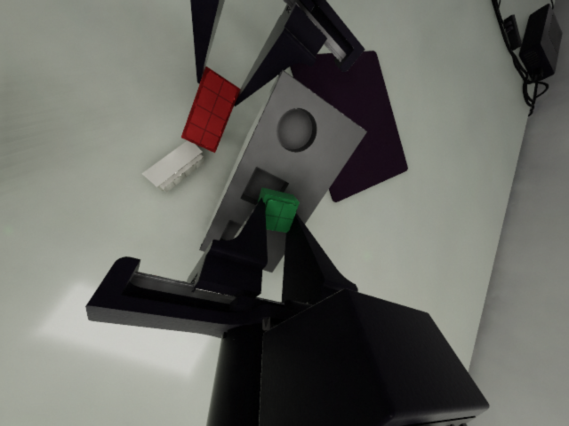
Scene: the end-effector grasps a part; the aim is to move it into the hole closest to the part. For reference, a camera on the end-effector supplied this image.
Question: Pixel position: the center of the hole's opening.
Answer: (264, 190)
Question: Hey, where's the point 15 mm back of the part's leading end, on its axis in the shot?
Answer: (276, 212)
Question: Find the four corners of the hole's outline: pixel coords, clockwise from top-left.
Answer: (256, 166), (289, 183), (272, 212), (240, 198)
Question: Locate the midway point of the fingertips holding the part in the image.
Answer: (276, 207)
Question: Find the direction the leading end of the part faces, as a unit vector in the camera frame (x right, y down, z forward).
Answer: [-0.25, -0.40, 0.88]
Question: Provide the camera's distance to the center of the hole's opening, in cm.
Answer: 18.2 cm
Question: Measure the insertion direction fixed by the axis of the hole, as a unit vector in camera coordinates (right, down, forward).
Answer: [-0.14, -0.46, 0.88]
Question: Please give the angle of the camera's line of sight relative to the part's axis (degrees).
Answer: 25
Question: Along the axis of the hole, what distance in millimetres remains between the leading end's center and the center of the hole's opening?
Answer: Unclear from this far: probably 0 to 11 mm. A closer look would help.
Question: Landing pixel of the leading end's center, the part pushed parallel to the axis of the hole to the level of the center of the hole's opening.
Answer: (272, 204)
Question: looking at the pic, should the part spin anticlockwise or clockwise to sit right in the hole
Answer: clockwise
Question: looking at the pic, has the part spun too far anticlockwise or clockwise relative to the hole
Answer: anticlockwise
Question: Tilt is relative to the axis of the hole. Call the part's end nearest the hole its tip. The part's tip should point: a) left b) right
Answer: b
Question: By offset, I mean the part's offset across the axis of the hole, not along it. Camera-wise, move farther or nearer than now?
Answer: Nearer
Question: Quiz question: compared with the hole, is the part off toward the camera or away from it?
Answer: Away from it
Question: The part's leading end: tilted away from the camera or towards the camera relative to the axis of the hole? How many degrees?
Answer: 2° away
